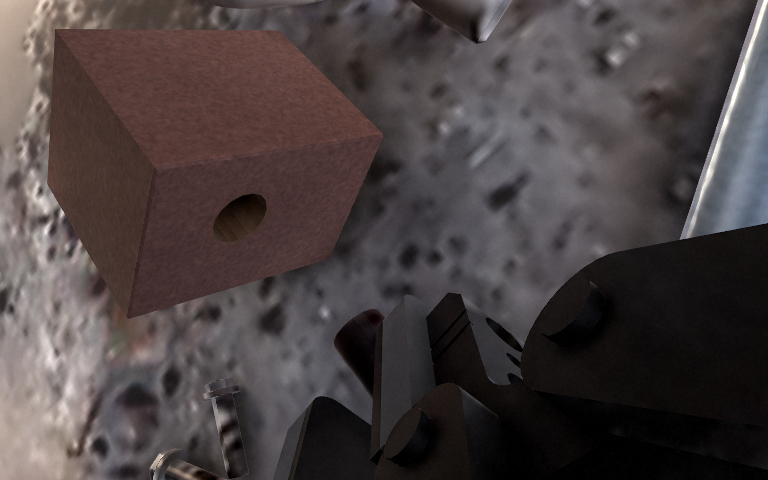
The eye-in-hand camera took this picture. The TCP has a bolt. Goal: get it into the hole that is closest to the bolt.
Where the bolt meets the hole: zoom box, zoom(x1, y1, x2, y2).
zoom(190, 160, 420, 390)
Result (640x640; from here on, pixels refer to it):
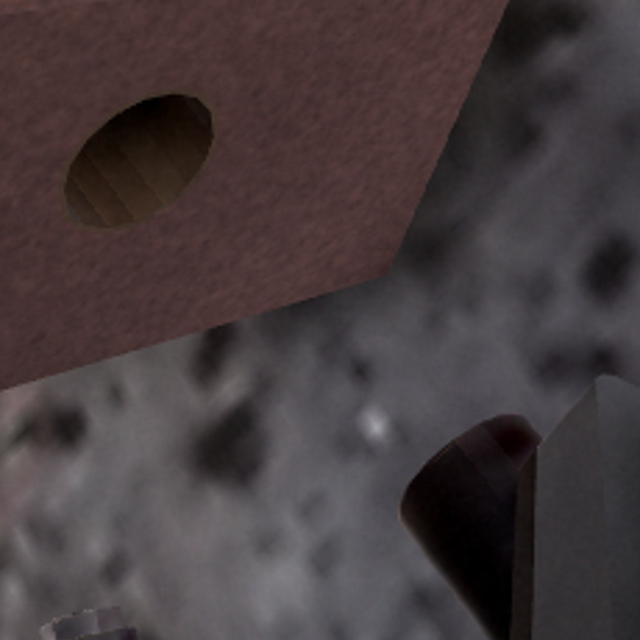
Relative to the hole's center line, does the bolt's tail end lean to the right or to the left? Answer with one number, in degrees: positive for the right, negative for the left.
-1
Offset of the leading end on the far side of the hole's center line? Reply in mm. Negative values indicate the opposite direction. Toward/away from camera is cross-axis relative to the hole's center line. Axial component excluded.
4.7
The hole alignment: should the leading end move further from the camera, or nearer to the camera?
nearer
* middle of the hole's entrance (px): x=140, y=162
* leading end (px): x=461, y=467
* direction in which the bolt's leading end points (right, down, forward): [-0.59, -0.69, 0.42]
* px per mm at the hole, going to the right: 15.2
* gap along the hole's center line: 29.3 mm
